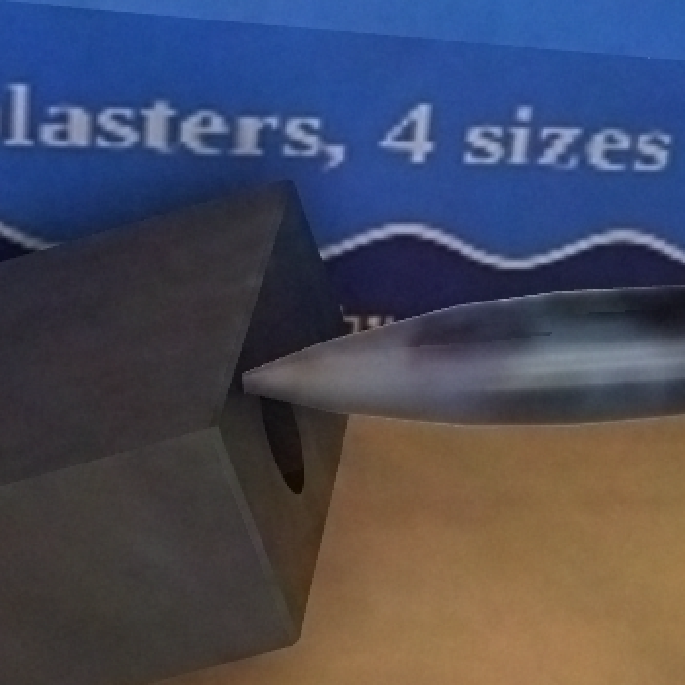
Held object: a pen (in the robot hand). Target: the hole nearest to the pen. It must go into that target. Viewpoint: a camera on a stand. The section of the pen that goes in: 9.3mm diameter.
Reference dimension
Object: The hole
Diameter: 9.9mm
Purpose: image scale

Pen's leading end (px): (243, 382)
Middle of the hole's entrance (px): (282, 430)
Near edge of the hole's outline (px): (266, 435)
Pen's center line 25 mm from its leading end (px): (588, 357)
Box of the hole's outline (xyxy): [259, 367, 304, 493]
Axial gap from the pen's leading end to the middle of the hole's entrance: 1 mm
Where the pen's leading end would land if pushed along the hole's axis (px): (236, 384)
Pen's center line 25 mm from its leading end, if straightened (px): (573, 289)

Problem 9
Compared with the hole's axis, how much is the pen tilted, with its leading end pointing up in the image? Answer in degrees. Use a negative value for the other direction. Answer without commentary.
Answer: 11

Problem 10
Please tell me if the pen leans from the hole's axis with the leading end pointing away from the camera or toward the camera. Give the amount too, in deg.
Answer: Toward, 11 degrees

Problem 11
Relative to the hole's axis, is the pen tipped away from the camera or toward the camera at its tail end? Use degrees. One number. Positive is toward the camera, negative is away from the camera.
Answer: -11

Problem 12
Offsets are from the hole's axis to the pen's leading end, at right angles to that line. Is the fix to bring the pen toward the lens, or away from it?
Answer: Away from the lens, 10 mm.
